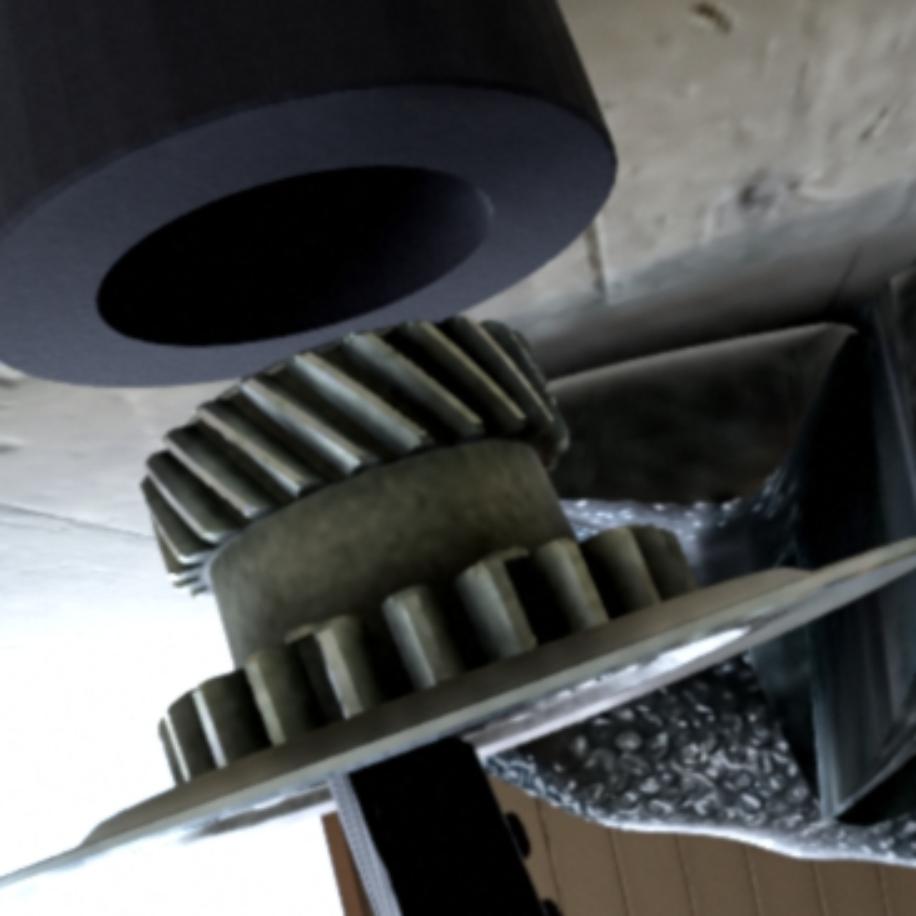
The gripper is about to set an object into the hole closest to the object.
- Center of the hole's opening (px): [296, 267]
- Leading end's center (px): [332, 410]
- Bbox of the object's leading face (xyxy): [139, 304, 519, 496]
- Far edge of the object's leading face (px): [348, 466]
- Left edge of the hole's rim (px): [102, 320]
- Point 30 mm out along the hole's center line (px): [359, 508]
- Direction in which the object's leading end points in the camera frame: [-0.32, -0.91, 0.27]
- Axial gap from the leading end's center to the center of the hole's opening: 18 mm
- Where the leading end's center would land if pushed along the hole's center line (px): [295, 268]
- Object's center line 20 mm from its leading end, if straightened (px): [375, 578]
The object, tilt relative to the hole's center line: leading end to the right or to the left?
Left
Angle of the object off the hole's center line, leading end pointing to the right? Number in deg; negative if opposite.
-6
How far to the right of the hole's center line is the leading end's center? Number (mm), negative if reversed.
0
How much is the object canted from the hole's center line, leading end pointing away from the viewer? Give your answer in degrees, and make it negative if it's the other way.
5
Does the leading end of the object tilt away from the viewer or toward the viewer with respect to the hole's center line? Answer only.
Away
